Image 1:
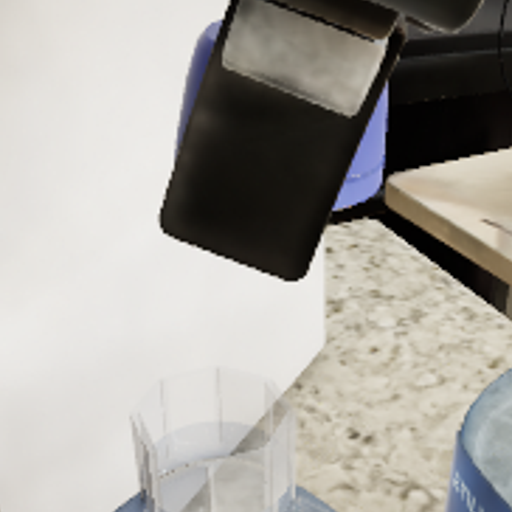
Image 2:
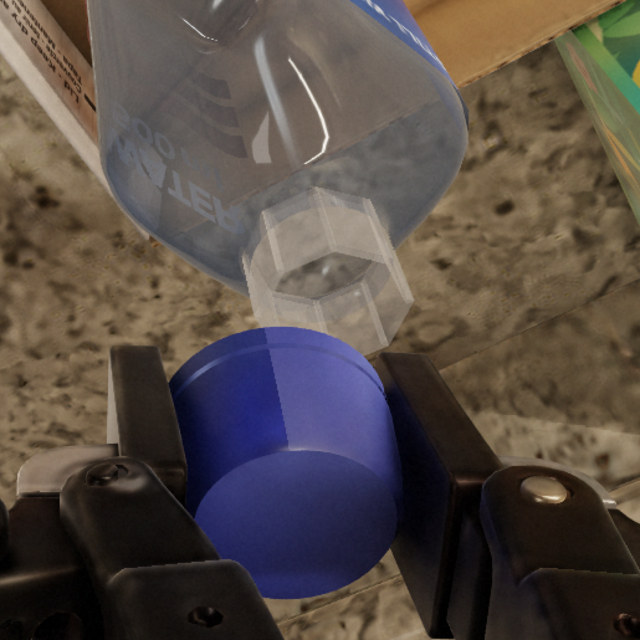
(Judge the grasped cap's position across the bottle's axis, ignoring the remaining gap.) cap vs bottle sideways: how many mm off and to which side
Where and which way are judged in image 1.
10.4 mm, right
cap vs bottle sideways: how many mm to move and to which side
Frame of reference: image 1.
10.4 mm, left
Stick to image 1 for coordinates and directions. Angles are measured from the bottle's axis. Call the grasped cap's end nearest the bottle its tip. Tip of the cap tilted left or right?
Left
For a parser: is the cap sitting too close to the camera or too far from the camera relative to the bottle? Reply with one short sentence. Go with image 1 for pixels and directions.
It is too far from the camera.
